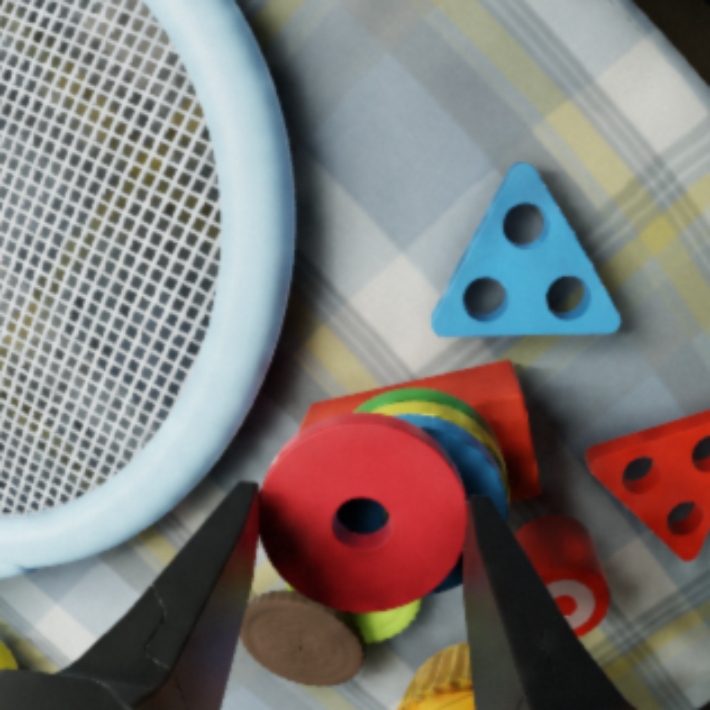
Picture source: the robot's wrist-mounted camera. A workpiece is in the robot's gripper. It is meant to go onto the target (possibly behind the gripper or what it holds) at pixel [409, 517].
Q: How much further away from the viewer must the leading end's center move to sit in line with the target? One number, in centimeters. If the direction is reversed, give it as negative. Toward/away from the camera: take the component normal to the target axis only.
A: 0.31

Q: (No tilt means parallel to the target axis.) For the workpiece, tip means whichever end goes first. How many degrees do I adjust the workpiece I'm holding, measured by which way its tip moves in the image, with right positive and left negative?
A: 3°

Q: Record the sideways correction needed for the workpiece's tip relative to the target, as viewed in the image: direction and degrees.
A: Right, 3°

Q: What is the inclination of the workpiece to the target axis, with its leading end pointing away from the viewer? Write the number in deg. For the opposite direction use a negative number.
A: 5
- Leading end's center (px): [363, 508]
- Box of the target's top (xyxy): [311, 425, 508, 597]
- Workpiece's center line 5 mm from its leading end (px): [362, 518]
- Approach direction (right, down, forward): [0.12, -0.39, 0.91]
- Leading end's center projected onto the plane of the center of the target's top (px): [365, 499]
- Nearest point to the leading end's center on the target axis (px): [408, 527]
